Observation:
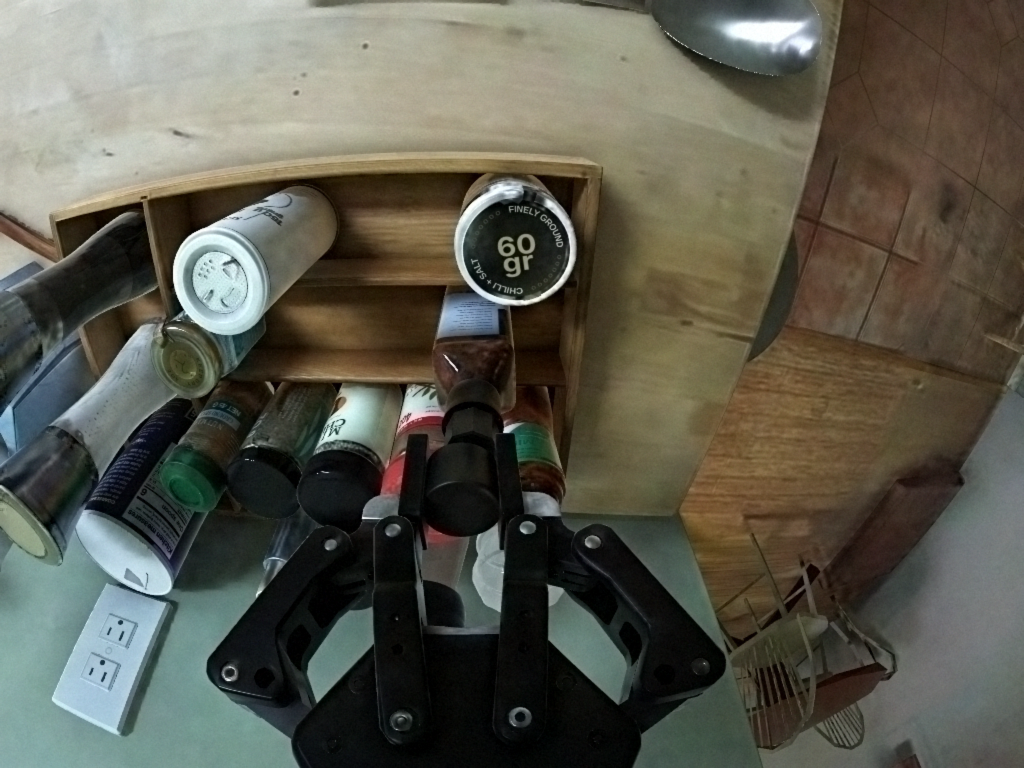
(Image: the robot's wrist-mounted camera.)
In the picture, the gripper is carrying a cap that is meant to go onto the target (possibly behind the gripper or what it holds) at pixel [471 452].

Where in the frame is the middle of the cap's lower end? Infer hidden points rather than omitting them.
(461, 471)
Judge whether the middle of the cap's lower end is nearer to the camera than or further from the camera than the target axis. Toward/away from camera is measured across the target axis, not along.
Nearer
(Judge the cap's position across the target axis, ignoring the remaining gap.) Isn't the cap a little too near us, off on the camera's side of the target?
Yes
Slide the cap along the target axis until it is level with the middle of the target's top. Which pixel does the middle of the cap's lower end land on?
(463, 444)
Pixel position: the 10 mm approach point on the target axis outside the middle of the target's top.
(470, 470)
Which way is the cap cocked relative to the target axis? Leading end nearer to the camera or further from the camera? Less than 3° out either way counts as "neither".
neither
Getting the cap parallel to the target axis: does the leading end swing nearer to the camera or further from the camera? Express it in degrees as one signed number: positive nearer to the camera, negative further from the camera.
1.2
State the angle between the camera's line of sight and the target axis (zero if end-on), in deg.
40.0°
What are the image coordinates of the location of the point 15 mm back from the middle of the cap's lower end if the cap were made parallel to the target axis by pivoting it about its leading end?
(460, 500)
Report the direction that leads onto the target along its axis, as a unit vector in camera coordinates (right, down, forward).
[-0.04, -0.53, 0.85]
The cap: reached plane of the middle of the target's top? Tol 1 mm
No
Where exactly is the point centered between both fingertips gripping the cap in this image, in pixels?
(461, 451)
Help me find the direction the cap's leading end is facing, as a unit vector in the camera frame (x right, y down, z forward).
[-0.08, -0.51, 0.86]
